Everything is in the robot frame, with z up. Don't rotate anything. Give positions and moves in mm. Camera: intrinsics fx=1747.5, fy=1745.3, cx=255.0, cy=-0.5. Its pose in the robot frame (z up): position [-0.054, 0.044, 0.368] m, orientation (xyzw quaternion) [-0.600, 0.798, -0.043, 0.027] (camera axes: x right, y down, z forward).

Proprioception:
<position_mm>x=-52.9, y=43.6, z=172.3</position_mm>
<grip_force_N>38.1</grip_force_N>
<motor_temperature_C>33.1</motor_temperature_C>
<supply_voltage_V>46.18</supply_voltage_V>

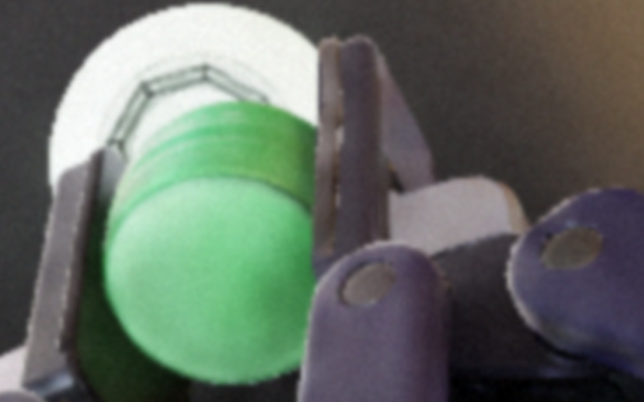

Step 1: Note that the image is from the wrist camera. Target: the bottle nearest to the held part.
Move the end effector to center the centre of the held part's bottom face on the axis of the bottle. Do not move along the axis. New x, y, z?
x=-46.0, y=47.2, z=172.3
